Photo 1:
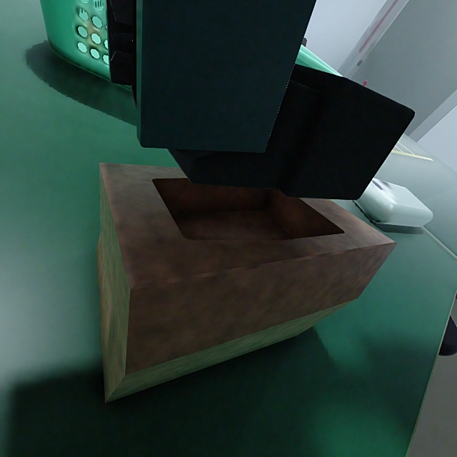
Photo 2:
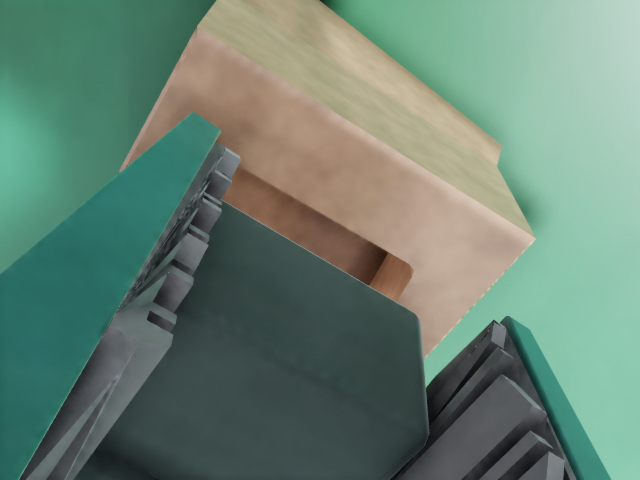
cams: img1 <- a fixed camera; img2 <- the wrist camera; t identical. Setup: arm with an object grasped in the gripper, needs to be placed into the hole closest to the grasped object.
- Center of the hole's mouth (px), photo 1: (246, 203)
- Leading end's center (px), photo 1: (255, 164)
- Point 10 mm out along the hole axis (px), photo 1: (254, 179)
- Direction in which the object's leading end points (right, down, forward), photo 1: [-0.30, 0.79, 0.53]
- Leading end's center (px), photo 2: (222, 383)
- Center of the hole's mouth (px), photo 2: (234, 340)
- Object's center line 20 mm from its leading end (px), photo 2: (193, 477)
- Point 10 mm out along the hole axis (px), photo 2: (228, 375)
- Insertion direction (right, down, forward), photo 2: [0.01, -0.50, 0.87]
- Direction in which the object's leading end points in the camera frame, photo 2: [0.08, -0.49, 0.87]
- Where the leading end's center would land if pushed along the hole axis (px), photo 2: (234, 324)
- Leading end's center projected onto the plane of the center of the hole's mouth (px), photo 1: (242, 205)

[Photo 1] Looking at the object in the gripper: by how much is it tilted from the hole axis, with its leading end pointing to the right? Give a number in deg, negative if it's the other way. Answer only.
-4

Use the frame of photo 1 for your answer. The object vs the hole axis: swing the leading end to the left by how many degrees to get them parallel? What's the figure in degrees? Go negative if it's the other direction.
-4

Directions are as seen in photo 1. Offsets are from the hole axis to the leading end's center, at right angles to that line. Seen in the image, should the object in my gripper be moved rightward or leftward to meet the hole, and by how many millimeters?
Rightward, 1.3 mm

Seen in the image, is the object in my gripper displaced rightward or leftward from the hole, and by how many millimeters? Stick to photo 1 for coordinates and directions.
Leftward, 1.3 mm

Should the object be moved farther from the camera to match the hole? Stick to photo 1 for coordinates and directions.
Yes

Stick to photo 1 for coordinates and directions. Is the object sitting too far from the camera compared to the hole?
No

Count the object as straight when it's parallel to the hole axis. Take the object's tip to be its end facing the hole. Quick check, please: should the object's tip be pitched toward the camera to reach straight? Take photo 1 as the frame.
Yes

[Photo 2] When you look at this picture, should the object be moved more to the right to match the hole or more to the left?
right

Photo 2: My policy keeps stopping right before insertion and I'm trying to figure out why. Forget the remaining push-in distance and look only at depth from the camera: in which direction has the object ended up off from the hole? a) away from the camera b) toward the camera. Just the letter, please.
b

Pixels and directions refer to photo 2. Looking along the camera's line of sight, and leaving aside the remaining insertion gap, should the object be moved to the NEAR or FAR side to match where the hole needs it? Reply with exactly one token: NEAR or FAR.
FAR
